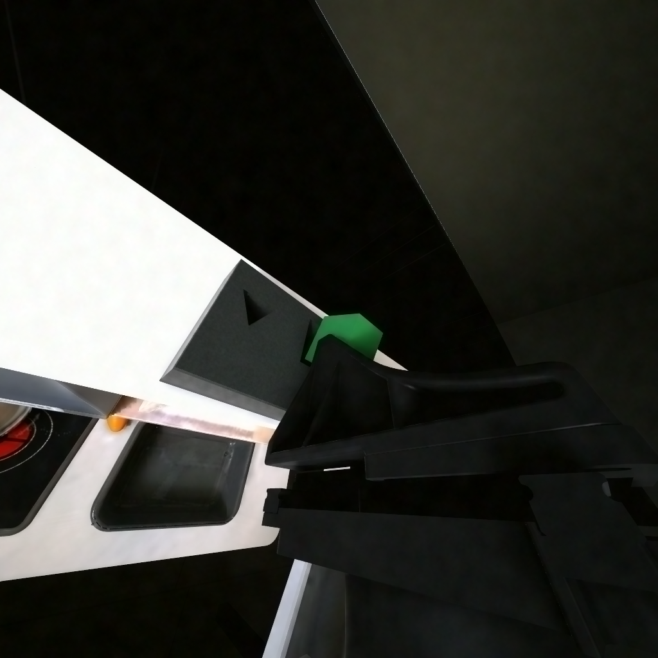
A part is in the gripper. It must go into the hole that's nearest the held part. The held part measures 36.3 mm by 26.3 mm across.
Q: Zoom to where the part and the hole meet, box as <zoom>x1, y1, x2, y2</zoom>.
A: <zoom>270, 290, 380, 400</zoom>
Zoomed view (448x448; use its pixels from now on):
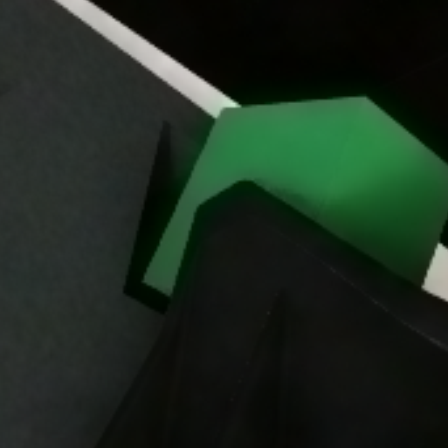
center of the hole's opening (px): (201,235)
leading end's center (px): (233,223)
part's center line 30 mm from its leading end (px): (339,234)
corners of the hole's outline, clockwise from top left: (164,119), (263,189), (240,357), (122,292)
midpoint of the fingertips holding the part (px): (279,227)
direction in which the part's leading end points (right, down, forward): [-0.59, 0.00, 0.81]
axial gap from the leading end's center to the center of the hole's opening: 8.8 mm
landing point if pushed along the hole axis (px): (202,236)
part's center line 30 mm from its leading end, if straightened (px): (355,171)
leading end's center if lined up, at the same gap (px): (232,222)
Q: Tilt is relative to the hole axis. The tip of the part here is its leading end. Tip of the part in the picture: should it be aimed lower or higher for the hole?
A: lower
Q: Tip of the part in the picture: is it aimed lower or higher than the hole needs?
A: higher
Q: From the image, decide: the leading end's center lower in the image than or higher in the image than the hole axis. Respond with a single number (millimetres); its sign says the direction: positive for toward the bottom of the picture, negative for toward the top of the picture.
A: 0.3
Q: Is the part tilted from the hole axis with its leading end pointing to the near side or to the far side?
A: far side
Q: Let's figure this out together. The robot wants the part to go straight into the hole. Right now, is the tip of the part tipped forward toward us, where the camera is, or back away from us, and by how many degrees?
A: Back away from us, 17 degrees.
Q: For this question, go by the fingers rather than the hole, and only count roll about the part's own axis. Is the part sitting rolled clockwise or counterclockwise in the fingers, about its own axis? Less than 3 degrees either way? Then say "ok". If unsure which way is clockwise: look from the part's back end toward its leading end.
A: ok
